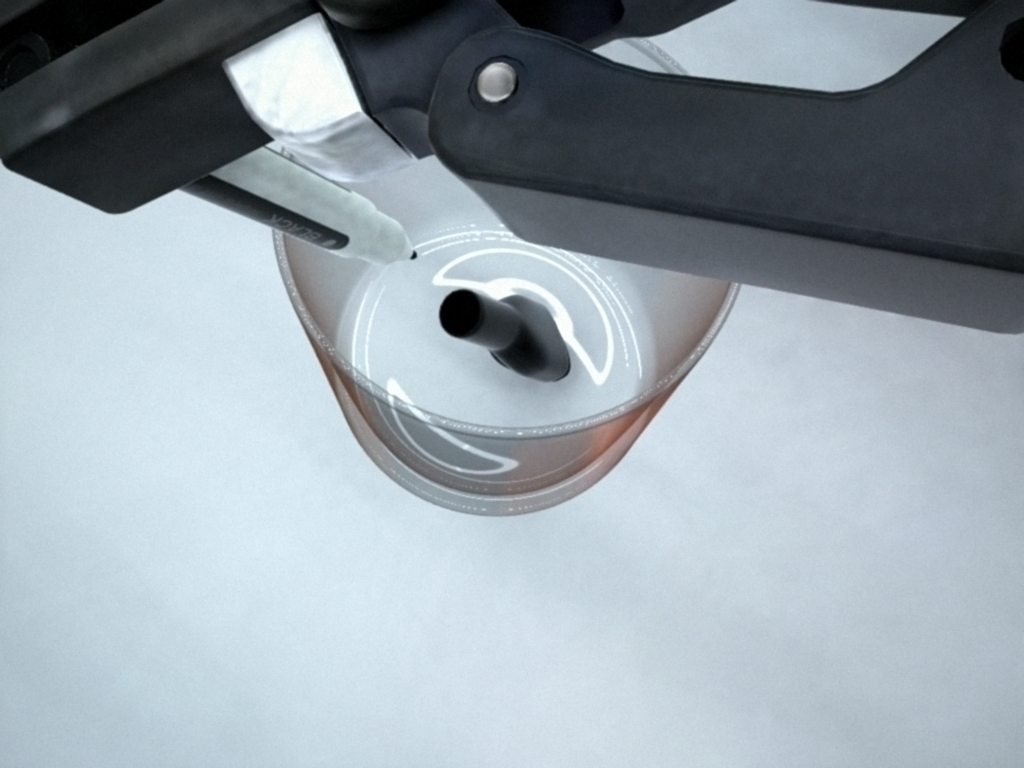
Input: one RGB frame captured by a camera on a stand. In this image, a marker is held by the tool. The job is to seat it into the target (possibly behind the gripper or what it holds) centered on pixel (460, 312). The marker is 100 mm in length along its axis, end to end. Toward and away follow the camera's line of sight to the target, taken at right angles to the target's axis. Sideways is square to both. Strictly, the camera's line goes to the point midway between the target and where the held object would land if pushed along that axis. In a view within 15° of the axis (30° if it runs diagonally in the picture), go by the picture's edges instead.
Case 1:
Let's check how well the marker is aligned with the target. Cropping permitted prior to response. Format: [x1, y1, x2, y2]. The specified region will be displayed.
[330, 160, 520, 350]
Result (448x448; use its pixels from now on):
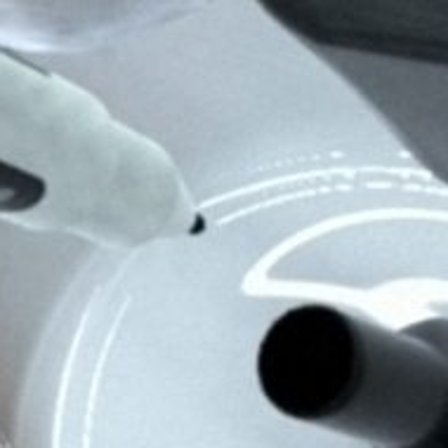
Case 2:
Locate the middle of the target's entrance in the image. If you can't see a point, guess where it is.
[307, 360]
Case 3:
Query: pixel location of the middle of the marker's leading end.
[206, 229]
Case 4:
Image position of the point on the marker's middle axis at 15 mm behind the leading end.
[121, 189]
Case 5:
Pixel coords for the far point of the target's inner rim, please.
[265, 344]
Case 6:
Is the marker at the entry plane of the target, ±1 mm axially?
no
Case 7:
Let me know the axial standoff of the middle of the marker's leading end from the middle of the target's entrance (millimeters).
17.4 mm
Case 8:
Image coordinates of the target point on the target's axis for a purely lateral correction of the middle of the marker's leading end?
[209, 326]
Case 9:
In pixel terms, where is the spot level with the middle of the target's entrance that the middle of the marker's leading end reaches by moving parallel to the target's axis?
[303, 270]
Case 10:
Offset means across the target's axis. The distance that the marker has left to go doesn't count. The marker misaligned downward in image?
No
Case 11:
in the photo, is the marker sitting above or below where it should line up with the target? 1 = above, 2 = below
1
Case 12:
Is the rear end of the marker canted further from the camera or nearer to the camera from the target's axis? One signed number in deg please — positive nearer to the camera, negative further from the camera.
4
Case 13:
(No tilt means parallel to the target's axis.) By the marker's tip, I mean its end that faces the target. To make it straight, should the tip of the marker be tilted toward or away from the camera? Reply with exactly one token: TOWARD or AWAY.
TOWARD
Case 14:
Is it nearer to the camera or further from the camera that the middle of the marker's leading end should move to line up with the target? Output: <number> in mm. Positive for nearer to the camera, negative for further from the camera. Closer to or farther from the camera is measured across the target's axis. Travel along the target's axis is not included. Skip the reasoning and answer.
3.5
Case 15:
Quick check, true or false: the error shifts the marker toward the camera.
False
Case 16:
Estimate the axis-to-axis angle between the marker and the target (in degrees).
4°
